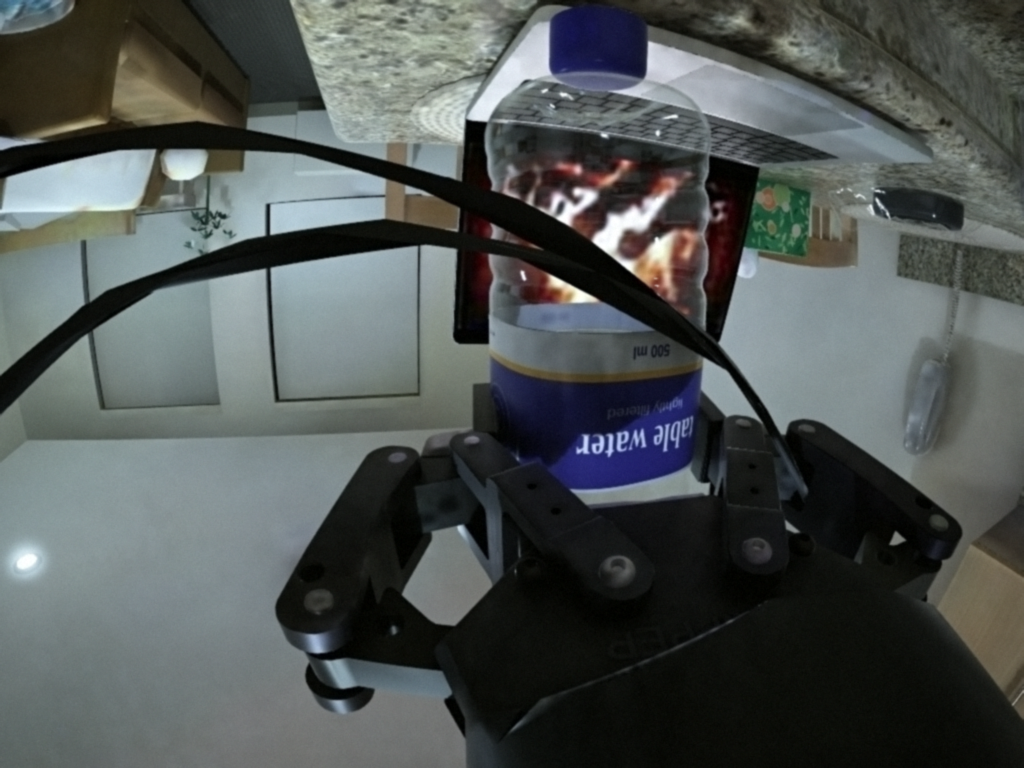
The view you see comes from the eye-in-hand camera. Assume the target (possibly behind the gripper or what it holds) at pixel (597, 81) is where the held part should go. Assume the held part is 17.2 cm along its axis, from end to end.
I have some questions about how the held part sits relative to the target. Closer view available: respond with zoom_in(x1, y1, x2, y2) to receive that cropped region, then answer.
zoom_in(350, 0, 800, 450)
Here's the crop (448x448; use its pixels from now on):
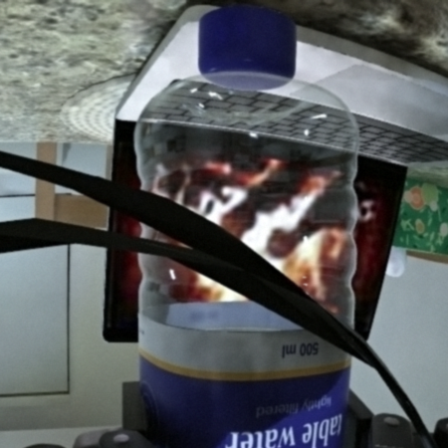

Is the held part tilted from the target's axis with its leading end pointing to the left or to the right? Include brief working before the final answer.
Leading end at (243, 96)
50 mm back along its center line: (244, 260)
If it were straight, that would be at (234, 259)
The difference has a component of 10.0 px to the right
At about 3.37 px/mm, that's 10.0 / 3.37 = 3.0 mm
Its tail end leans asin(3.0 / 50) = 3° that way, so its leading end points to the left
Answer: left

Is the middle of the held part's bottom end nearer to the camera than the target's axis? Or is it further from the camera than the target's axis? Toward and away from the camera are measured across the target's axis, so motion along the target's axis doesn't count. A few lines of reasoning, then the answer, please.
Leading end at (243, 96), target at (246, 80)
Gap along the axis ≈ 8.1 mm
Pushed straight on, it lands at (243, 72)
Its miss has a component of 8.5 px nearer to the camera
Scale that way ≈ 0.98 px/mm
Offset = 8.5 / 0.98 = 8.7 mm
Answer: nearer

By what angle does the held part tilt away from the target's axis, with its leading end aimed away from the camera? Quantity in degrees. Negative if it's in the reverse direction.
+1
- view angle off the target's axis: 72 degrees
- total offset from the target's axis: 8.6 mm
